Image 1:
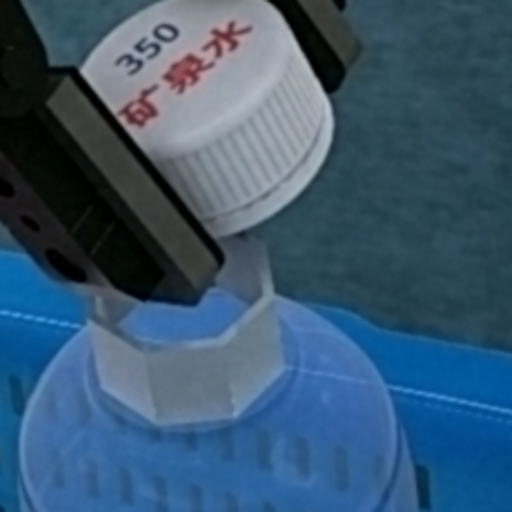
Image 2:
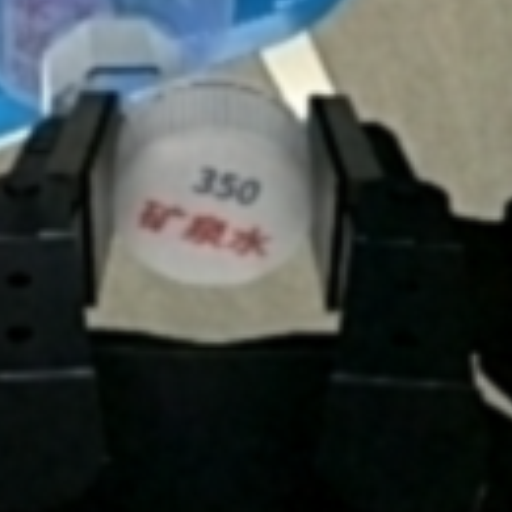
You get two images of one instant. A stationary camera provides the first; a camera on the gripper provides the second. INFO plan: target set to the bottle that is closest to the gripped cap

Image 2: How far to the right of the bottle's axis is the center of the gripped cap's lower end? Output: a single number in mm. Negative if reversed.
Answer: 14.7
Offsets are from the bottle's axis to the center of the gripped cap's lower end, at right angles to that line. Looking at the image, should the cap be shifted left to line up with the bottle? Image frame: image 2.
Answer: Yes
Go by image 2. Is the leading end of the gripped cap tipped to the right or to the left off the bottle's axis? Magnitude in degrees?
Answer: 10° right
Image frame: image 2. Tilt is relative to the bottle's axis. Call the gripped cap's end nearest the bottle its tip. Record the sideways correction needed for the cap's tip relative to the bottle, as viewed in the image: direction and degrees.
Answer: Left, 10°
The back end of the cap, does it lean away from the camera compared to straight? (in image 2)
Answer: No
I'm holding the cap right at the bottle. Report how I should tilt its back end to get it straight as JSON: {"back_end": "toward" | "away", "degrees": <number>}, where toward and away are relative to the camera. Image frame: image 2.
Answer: {"back_end": "away", "degrees": 13}
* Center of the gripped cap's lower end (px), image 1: (222, 151)
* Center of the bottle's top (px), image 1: (177, 279)
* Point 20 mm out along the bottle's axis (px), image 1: (157, 165)
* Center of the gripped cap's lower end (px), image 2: (212, 153)
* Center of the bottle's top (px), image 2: (119, 119)
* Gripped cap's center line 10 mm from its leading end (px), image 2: (212, 189)
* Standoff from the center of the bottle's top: 11.4 mm
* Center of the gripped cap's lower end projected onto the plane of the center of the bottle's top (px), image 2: (200, 108)
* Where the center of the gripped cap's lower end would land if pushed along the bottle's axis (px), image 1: (232, 213)
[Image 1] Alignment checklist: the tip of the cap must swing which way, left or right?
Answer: left
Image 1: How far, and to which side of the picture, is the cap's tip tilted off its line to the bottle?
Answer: 16° to the right
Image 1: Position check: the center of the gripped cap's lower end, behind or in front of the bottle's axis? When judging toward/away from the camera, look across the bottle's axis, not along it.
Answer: Behind
